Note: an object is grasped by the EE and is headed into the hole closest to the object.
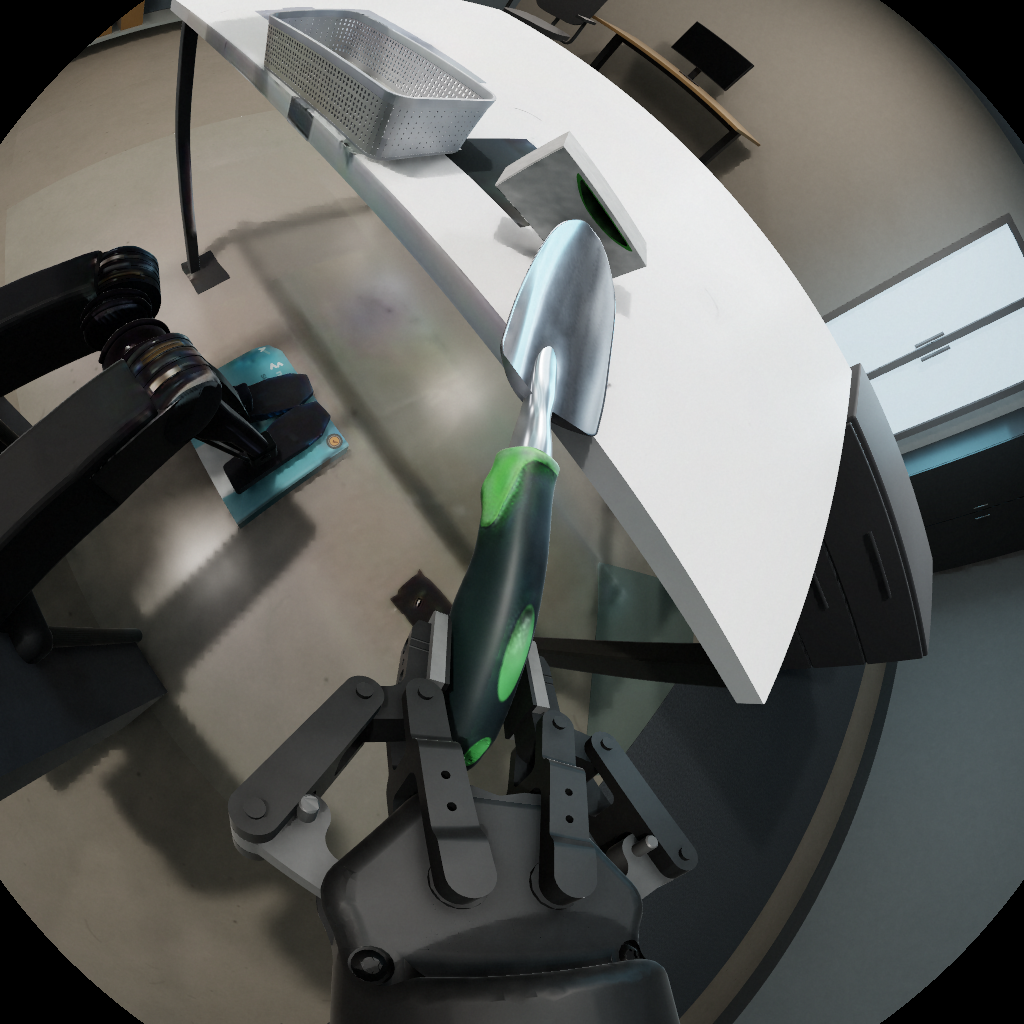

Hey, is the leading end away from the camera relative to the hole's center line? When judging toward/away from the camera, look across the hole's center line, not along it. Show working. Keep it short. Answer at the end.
Leading end at (593, 230), hole at (600, 216)
Gap along the axis ≈ 11.9 mm
Pushed straight in, it lands at (594, 221)
Its miss has a component of 6.5 px away from the camera
Scale that way ≈ 1.31 px/mm
Offset = 6.5 / 1.31 = 5.0 mm
=> yes
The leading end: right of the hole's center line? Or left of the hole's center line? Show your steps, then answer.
Leading end at (593, 230), hole at (600, 216)
Gap along the axis ≈ 11.9 mm
Pushed straight in, it lands at (594, 221)
Its miss has a component of 4.8 px left
Scale that way ≈ 1.61 px/mm
Offset = 4.8 / 1.61 = 3.0 mm
=> left
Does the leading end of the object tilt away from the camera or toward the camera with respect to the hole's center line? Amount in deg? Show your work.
If it were straight, the object would be seen about 30° from end-on
It's seen about 38° from end-on
Its rear end leans 38 - 30 = 8° away from the camera, so its leading end points toward the camera
=> 8° toward
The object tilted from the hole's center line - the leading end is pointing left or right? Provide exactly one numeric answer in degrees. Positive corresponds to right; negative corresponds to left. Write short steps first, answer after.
Leading end at (593, 230)
50 mm back along its center line: (577, 282)
If it were straight, that would be at (586, 274)
The difference has a component of 7.7 px left
At about 1.88 px/mm, that's 7.7 / 1.88 = 4.1 mm
Its rear end leans asin(4.1 / 50) = 5° that way, so its leading end points right
=> 5
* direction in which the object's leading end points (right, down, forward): [0.28, -0.93, 0.24]
